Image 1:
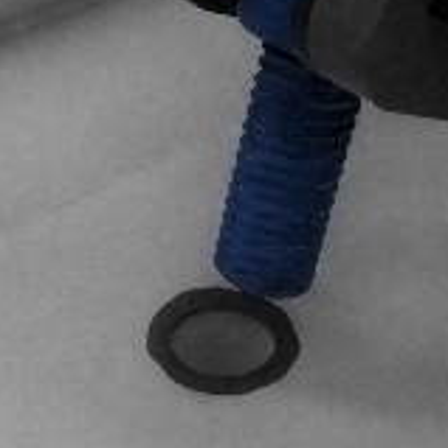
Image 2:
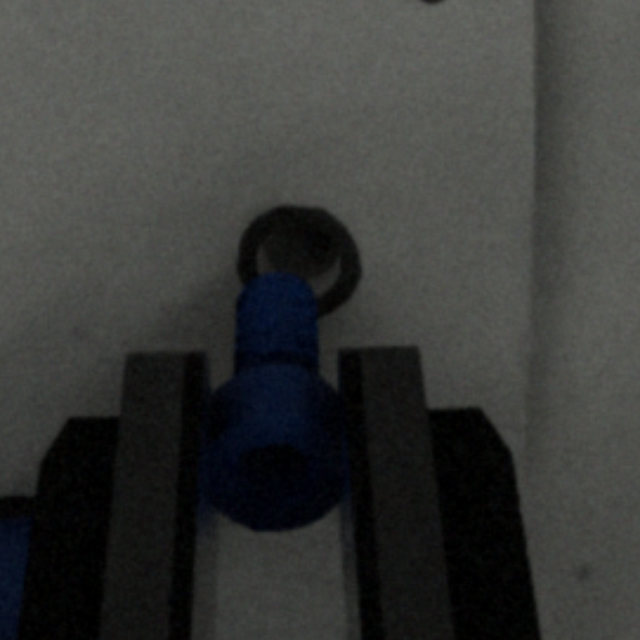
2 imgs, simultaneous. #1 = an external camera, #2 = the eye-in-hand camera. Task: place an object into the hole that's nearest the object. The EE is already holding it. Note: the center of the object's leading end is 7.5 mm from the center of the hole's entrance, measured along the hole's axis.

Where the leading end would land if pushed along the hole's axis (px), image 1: (256, 341)
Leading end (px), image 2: (276, 303)
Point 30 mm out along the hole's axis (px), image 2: (284, 354)

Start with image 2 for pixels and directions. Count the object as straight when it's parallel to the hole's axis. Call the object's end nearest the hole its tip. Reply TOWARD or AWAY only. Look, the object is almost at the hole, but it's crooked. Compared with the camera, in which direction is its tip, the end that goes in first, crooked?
TOWARD

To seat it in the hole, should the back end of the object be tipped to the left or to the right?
left

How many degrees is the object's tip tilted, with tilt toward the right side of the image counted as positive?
-6°
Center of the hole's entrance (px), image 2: (298, 264)
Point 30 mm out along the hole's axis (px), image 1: (237, 26)
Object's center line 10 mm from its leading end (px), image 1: (288, 161)

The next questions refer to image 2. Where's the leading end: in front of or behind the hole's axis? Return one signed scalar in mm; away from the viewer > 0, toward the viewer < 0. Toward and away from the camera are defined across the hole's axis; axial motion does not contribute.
2.4
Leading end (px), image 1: (261, 273)
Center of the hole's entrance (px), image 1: (222, 338)
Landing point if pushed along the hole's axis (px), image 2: (280, 283)
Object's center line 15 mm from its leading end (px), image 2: (277, 387)
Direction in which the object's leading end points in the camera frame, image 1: [-0.13, 0.86, 0.50]
